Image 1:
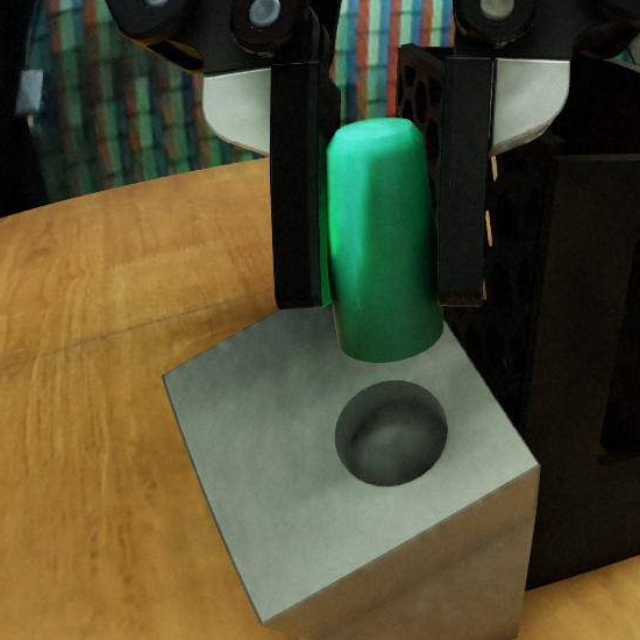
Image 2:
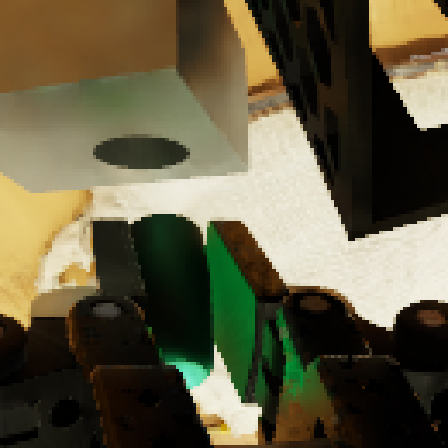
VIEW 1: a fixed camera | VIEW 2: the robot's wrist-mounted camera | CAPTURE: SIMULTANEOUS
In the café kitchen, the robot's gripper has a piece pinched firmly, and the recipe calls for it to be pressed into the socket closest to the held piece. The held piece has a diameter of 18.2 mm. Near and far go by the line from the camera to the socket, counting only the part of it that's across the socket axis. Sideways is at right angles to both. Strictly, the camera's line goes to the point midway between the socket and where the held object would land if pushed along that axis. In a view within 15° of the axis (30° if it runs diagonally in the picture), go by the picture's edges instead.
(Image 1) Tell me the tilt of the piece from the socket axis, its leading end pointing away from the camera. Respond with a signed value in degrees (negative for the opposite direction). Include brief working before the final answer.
If it were straight, the piece would be seen about 32° from end-on
It's seen about 58° from end-on
Its rear end leans 58 - 32 = 26° further from the camera, so its leading end points nearer to the camera
Answer: -26
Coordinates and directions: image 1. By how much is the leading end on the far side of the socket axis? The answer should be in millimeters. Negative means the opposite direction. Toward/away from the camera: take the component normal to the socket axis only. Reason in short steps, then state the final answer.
Image 1: leading end at [390, 330], socket at [390, 431]
Image 2: leading end at [161, 241], socket at [141, 153]
Let g be the gap along the axis, d the offset away from image 1's camera, and s the offset to the right in image 1
s ≈ 6.5 mm
In image 1 it looks 15.0 mm out along the axis: 0.41 g + 0.91 d - 0.06 s = 15.0
In image 2 it looks 18.4 mm out along the axis: 0.93 g - 0.35 d - 0.08 s = 18.4
Solving: g = 22.8 mm, d = 6.6 mm
Answer: +6.6
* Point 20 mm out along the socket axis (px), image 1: [369, 386]
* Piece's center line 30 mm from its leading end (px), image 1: [366, 156]
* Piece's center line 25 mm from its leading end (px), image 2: [167, 338]
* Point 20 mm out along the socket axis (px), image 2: [139, 238]
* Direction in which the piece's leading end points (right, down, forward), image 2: [0.05, -0.70, 0.71]
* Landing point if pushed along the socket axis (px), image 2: [163, 141]
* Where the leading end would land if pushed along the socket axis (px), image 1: [410, 389]
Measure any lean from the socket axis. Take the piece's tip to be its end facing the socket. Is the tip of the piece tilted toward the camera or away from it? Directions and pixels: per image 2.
away
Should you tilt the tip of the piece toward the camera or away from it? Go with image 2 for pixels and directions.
toward
